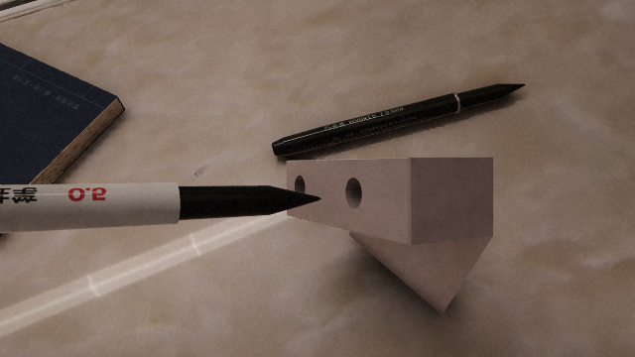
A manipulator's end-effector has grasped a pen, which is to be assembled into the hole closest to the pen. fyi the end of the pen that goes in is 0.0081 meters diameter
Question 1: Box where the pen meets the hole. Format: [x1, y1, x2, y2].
[190, 90, 370, 270]
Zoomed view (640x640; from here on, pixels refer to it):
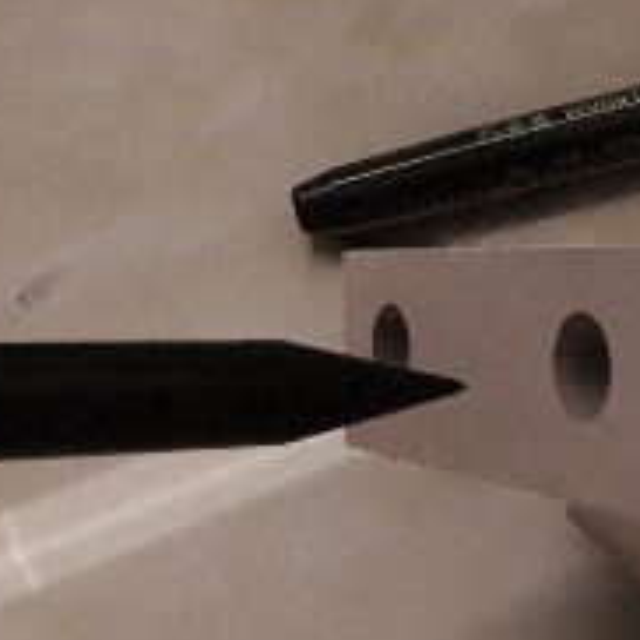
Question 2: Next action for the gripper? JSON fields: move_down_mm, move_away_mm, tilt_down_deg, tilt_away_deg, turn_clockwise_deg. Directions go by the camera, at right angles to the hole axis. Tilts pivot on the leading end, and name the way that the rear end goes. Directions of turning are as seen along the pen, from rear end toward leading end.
{"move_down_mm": -1.1, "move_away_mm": -2.8, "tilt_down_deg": 1, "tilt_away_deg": 0, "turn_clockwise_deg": 0}
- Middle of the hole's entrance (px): [581, 367]
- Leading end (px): [467, 386]
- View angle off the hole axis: 58 degrees
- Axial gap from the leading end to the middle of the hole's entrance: 9.1 mm
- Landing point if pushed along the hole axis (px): [564, 381]
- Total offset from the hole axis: 3.0 mm
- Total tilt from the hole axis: 1 degree
